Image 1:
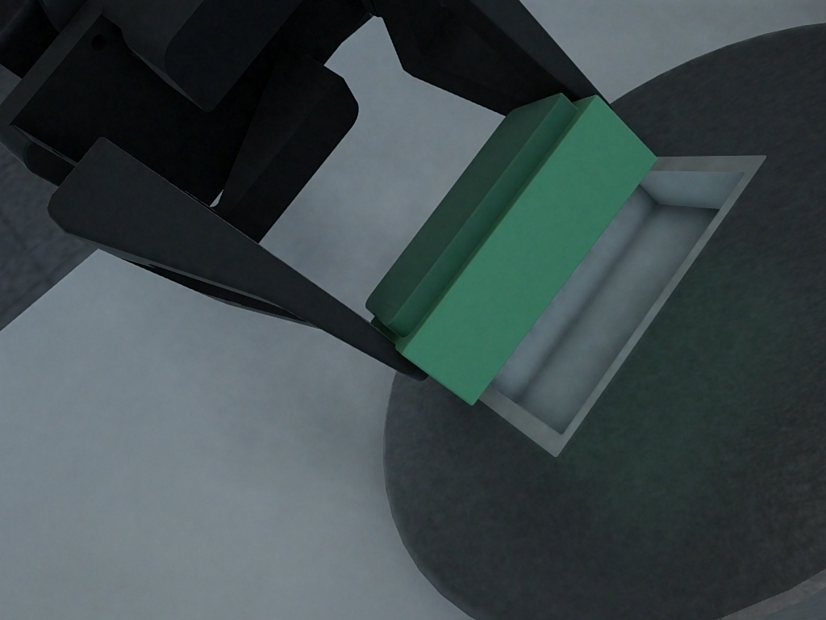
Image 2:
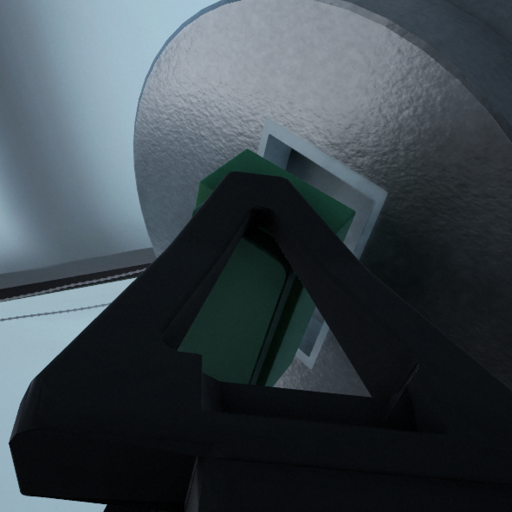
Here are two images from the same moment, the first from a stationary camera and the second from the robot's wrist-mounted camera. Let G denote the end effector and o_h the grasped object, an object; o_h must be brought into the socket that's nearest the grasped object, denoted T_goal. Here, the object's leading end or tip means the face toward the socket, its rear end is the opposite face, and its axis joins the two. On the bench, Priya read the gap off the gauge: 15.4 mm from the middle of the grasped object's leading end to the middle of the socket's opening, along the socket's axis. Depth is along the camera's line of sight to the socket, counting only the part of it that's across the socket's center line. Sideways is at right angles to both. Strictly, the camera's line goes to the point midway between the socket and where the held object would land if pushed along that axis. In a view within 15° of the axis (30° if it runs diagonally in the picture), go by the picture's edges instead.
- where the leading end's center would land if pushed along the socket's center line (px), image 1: (572, 309)
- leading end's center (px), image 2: (271, 265)
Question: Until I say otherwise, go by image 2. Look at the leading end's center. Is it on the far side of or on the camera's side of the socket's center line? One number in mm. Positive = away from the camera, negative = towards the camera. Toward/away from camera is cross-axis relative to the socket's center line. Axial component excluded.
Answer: -8.3
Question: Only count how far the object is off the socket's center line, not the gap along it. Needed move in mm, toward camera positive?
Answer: -8.3 mm
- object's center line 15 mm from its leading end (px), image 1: (484, 232)
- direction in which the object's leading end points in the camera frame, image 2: [0.62, -0.43, 0.66]
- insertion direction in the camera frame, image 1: [0.72, 0.54, 0.43]
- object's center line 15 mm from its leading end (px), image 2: (239, 296)
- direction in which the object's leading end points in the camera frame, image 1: [0.75, 0.58, 0.31]
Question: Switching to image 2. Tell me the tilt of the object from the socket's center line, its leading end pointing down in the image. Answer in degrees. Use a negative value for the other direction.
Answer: -7
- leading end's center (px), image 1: (531, 273)
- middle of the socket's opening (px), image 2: (290, 253)
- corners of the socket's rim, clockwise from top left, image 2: (268, 133), (374, 200), (309, 357), (230, 289)
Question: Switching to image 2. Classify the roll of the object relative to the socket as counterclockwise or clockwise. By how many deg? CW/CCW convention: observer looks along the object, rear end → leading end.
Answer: 1° clockwise
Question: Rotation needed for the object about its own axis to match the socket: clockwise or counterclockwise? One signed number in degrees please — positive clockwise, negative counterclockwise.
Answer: -1
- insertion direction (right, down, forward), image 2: [0.71, -0.36, 0.61]
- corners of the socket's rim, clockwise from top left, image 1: (628, 170), (746, 172), (561, 435), (480, 378)
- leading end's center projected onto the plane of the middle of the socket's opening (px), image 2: (304, 241)
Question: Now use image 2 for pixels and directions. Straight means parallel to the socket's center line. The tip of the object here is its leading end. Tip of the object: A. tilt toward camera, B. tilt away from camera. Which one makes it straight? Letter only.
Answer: A
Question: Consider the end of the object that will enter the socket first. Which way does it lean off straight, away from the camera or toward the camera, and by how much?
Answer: Away from the camera, 2°
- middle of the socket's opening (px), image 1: (599, 286)
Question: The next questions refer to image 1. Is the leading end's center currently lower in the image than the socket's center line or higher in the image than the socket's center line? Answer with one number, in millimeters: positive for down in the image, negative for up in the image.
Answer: +8.2
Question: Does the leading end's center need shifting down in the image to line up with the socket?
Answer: no
